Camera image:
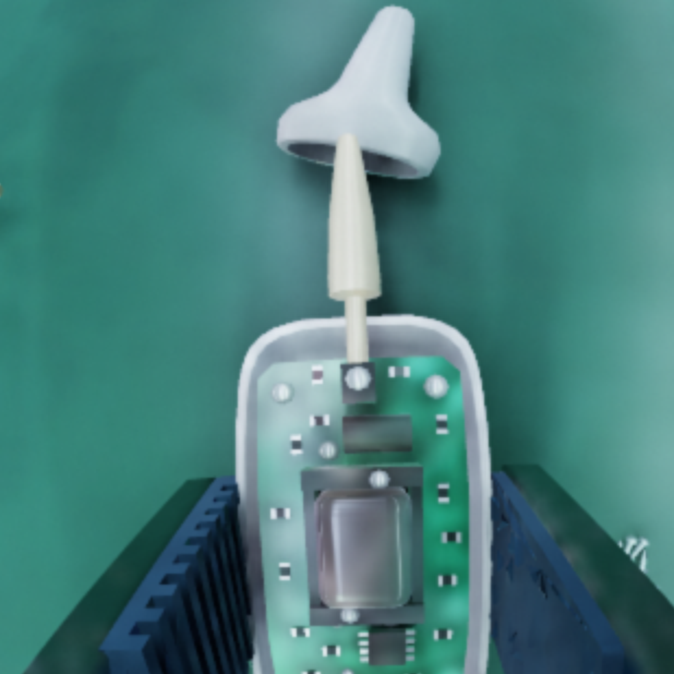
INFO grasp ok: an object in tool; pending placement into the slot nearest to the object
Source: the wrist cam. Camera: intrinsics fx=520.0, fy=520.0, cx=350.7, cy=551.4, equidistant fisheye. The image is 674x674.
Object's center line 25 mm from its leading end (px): [355, 298]
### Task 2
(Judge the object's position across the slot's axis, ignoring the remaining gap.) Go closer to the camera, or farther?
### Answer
Farther.
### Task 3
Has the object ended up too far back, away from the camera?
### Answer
No
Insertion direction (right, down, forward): [0.24, -0.91, -0.34]
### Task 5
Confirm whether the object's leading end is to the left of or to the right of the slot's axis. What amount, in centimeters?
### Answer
0.2 cm left
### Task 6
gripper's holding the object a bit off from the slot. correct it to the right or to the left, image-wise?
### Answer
to the right
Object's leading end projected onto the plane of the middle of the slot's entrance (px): [351, 124]
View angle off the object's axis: 58°
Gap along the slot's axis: 0.2 cm
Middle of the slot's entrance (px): [352, 158]
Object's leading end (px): [347, 138]
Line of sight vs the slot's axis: 68°
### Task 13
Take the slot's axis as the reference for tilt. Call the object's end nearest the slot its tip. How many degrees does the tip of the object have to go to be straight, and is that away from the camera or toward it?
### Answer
9°, toward the camera
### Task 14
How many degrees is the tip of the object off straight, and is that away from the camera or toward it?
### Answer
9°, away from the camera
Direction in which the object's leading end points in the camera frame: [-0.04, -0.97, -0.23]
